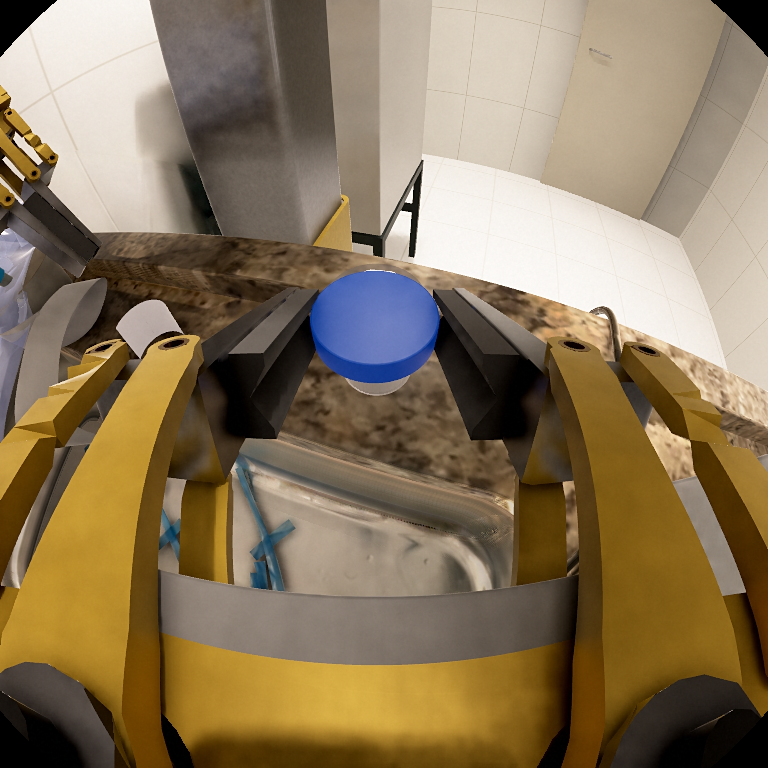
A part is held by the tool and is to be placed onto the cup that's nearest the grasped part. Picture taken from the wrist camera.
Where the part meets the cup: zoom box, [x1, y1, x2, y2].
[190, 170, 510, 490]
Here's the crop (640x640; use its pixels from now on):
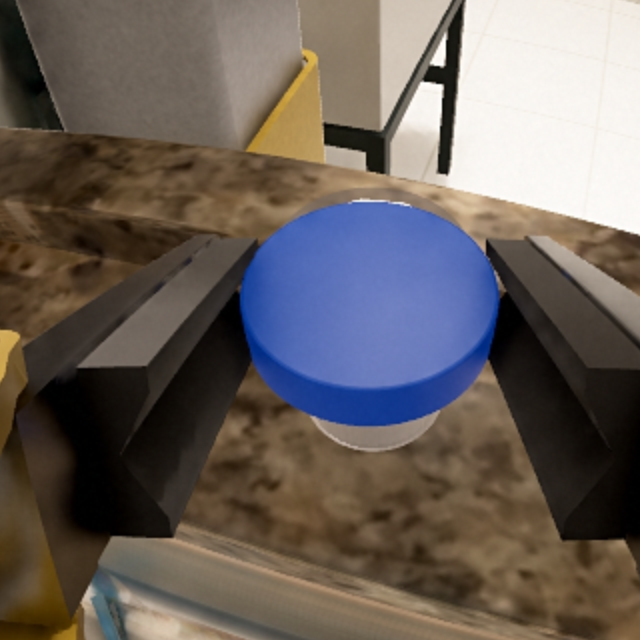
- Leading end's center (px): [369, 321]
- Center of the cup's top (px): [370, 259]
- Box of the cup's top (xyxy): [281, 198, 461, 332]
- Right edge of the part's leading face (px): [491, 320]
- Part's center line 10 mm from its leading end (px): [369, 284]
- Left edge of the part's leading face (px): [247, 324]
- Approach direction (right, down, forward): [0.00, 0.47, 0.88]
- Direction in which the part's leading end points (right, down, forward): [-0.02, 0.52, 0.85]
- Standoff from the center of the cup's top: 9.1 mm
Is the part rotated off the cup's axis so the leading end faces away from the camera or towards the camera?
Towards
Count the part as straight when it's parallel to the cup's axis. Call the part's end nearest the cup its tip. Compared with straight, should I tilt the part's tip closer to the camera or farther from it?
Farther from the camera.
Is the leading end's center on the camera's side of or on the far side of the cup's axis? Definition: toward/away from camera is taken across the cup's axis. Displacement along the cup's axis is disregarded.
Camera's side
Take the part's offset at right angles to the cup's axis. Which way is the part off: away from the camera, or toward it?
toward
